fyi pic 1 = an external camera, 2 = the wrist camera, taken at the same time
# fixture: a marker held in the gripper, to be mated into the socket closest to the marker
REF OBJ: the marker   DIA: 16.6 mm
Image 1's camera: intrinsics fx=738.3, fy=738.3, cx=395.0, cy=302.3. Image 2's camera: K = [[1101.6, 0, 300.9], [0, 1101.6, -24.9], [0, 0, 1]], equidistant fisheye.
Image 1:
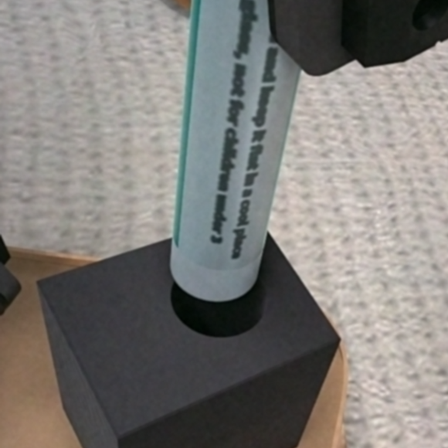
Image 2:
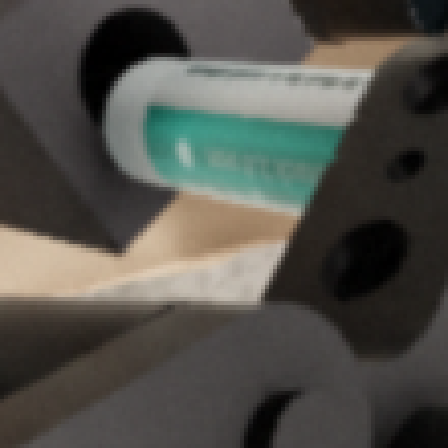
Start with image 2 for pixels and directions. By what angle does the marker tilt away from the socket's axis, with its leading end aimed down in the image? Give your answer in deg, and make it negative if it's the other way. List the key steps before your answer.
Leading end at (155, 120)
30 mm back along its center line: (305, 140)
If it were straight, that would be at (307, 127)
The difference has a component of 13.6 px down in the image
At about 8.96 px/mm, that's 13.6 / 8.96 = 1.5 mm
Its back end leans asin(1.5 / 30) = 3° that way, so its leading end points up in the image
=> -3
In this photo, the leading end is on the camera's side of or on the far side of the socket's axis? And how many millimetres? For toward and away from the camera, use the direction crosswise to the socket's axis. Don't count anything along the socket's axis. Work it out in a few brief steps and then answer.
Image 2: leading end at (155, 120), socket at (138, 76)
Image 1: leading end at (214, 268), socket at (219, 297)
Let g be the gap along the axis, d the offset away from image 2's camera, and s the offset downward in image 2
s ≈ 5.8 mm
In image 2 it looks 2.2 mm out along the axis: 0.55 g + 0.84 d - 0.03 s = 2.2
In image 1 it looks -1.7 mm across the axis (right is positive): -0.99 d + 0.12 s = -1.7
Solving: g = 0.6 mm, d = 2.4 mm
=> 2.4 mm to the far side
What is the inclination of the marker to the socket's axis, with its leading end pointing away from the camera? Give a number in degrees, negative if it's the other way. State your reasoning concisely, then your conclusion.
Leading end at (155, 120)
30 mm back along its center line: (305, 140)
If it were straight, that would be at (307, 127)
The difference has a component of 2.1 px towards the camera
At about 6.7 px/mm, that's 2.1 / 6.7 = 0.3 mm
Its back end leans asin(0.3 / 30) = 1° that way, so its leading end points away from the camera
=> +1
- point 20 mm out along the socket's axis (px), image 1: (228, 232)
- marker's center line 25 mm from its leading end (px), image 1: (228, 176)
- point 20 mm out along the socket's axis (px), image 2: (231, 75)
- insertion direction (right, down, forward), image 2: [-0.66, 0.08, 0.74]
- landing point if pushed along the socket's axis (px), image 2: (152, 120)
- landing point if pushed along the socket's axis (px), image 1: (214, 270)
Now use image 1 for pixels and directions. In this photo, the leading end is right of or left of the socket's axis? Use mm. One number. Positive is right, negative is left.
-1.7
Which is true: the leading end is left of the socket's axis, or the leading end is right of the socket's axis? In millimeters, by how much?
1.7 mm left
